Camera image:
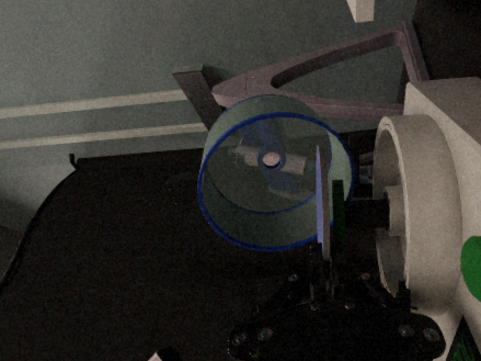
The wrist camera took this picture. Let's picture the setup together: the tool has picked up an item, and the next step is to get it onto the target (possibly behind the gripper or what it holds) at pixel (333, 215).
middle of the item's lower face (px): (324, 216)
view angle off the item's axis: 87 degrees
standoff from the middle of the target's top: 7.8 mm
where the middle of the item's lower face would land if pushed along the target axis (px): (334, 215)

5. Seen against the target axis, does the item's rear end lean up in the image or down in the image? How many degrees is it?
0 degrees

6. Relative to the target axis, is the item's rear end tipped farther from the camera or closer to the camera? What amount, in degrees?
7 degrees closer
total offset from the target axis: 3.3 mm
